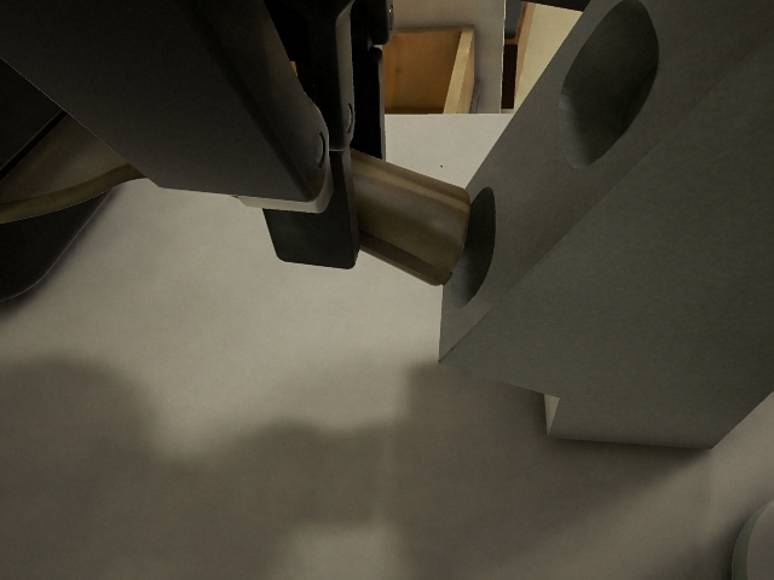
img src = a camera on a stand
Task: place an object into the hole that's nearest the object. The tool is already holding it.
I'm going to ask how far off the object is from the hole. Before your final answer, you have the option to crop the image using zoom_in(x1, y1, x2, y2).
zoom_in(330, 140, 530, 340)
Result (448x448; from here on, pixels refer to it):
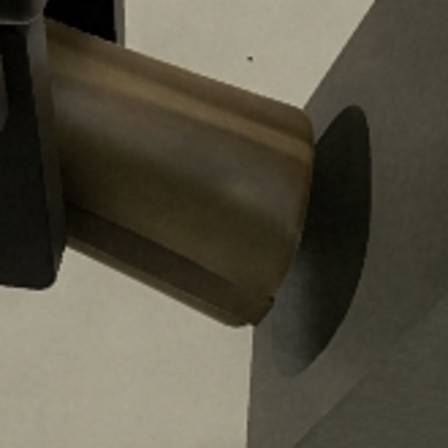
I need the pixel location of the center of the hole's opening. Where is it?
(318, 239)
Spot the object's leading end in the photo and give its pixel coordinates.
(280, 222)
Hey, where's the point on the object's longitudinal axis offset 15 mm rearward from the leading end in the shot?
(176, 179)
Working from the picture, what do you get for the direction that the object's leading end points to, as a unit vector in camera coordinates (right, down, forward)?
[0.92, 0.35, 0.18]
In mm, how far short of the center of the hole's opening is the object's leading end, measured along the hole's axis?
4.3 mm
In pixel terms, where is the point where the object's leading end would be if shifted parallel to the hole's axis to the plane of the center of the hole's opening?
(309, 232)
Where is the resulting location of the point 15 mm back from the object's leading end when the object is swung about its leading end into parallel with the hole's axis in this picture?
(174, 186)
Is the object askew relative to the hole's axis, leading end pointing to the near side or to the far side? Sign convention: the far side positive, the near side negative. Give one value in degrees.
-2
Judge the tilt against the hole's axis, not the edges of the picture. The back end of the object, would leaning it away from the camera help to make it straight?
No
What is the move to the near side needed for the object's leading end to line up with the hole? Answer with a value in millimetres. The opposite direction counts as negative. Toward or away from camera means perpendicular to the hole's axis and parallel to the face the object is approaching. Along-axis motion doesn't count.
4.1
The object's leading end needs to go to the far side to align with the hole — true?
No
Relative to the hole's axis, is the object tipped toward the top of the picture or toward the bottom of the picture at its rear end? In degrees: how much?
4 degrees up
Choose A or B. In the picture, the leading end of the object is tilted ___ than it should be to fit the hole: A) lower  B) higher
A
